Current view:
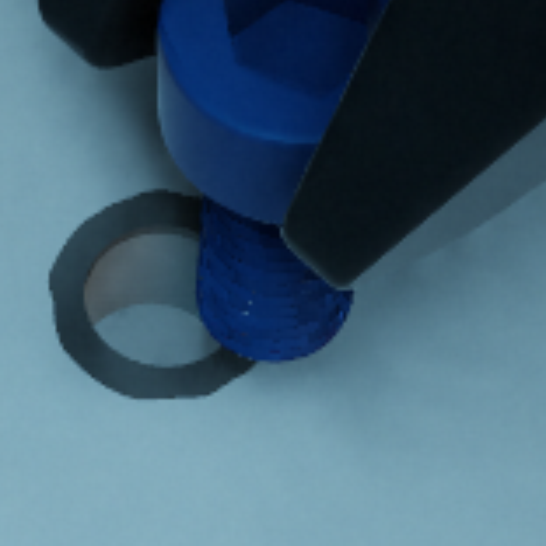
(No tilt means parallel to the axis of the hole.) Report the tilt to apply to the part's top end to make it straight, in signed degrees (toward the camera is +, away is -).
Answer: -1.9°

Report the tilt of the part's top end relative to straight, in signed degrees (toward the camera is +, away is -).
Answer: +1.9°

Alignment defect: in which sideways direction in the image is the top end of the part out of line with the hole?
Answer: Left

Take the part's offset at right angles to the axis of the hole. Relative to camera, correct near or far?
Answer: Far

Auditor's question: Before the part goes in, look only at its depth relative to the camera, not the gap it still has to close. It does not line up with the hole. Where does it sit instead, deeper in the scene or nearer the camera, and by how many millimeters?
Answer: Nearer the camera, 1 mm

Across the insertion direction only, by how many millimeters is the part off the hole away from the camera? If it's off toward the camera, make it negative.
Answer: -1 mm

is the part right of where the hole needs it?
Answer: yes

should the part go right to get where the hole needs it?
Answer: no
